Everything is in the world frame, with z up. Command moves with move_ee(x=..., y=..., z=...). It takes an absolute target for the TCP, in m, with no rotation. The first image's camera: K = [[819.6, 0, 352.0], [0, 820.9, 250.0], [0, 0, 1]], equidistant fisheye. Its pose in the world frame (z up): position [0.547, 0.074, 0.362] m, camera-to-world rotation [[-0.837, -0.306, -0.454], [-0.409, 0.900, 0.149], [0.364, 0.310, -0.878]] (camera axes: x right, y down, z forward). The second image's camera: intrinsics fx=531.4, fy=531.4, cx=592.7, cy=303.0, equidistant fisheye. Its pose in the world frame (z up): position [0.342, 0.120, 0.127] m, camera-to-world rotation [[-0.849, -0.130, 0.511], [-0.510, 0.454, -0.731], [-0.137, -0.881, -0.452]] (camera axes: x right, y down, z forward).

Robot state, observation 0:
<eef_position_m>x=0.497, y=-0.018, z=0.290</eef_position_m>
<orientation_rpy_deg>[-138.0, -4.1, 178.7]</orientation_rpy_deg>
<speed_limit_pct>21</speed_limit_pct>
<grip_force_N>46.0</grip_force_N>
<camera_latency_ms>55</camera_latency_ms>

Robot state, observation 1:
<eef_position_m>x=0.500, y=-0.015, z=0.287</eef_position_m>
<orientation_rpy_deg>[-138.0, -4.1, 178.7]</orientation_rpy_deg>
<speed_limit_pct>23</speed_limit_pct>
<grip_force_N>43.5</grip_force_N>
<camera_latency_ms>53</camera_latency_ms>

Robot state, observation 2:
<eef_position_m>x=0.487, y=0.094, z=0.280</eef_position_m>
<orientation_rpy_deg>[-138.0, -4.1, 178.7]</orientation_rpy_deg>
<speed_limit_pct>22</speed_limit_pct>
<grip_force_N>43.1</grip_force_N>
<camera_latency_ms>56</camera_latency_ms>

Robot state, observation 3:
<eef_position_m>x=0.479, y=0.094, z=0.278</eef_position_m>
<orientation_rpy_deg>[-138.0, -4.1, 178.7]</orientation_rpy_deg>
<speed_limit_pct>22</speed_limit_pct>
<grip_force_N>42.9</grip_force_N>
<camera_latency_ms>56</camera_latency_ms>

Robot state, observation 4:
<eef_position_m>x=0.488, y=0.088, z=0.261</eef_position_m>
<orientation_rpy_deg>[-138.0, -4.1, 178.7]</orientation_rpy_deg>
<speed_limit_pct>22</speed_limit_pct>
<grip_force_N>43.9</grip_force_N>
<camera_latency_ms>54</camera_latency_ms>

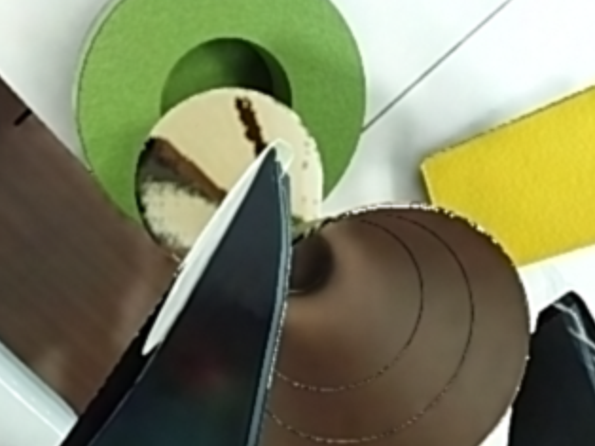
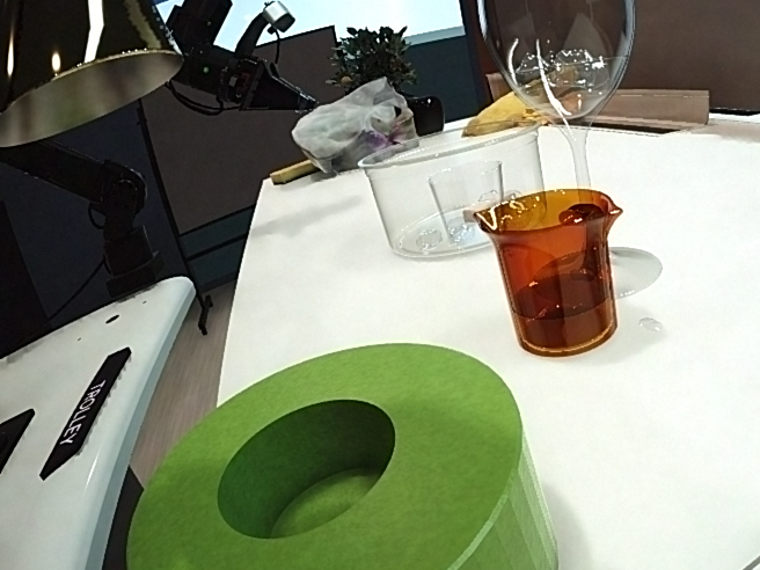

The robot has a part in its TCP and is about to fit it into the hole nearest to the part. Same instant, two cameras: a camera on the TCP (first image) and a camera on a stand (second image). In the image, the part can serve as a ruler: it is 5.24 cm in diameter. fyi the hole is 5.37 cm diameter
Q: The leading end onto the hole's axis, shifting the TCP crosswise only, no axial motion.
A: move_ee(x=0.470, y=0.074, z=0.261)
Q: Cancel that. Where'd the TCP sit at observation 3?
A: x=0.479, y=0.094, z=0.278
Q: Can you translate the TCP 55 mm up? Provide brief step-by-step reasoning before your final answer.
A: Now at x=0.488, y=0.088, z=0.261
Move by x=0.000, y=0.000, z=0.055
x: 0.488 + 0.000 = 0.488
y: 0.088 + 0.000 = 0.088
z: 0.261 + 0.055 = 0.316
Answer: move_ee(x=0.488, y=0.088, z=0.316)
